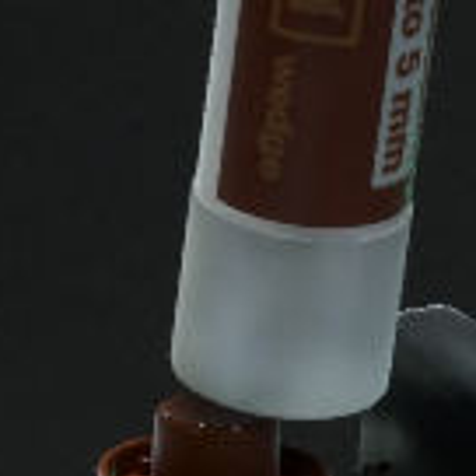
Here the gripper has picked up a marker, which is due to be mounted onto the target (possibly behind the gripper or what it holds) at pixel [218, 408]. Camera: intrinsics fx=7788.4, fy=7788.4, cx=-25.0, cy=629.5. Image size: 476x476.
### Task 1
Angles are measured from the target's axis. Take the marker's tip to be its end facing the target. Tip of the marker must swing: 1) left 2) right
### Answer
2
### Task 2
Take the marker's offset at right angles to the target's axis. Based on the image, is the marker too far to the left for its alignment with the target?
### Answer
No
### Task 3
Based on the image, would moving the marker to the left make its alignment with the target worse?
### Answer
No
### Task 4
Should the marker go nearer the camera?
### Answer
Yes
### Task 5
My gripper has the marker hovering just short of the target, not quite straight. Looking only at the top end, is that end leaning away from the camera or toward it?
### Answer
Toward the camera.
